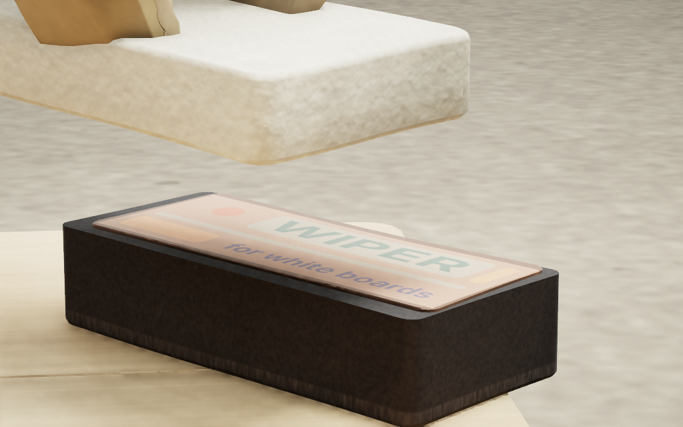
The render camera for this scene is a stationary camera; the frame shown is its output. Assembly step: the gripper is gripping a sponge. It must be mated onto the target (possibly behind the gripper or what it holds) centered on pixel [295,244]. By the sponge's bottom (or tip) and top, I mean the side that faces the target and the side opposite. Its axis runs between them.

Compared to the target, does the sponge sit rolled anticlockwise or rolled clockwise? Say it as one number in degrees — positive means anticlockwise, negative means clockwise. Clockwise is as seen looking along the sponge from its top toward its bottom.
+2
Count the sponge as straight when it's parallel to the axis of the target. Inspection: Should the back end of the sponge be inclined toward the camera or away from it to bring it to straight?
The back end should be inclined 3° away from the camera.
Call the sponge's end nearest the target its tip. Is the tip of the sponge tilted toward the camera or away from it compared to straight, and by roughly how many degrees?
Away from the camera, 3°
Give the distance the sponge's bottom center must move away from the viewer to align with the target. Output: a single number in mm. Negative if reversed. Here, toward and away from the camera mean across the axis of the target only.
+24.3
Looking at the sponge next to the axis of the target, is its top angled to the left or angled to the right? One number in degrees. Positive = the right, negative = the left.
+1
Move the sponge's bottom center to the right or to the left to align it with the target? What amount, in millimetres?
Right, 24.7 mm
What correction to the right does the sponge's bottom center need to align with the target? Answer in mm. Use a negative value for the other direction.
+24.7
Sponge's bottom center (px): (196, 95)
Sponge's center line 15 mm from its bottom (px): (196, 35)
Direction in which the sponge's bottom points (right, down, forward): [-0.03, 0.96, 0.29]
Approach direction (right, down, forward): [0.00, 0.97, 0.24]
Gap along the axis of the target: 44.0 mm
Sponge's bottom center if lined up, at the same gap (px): (295, 77)
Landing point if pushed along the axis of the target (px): (198, 270)
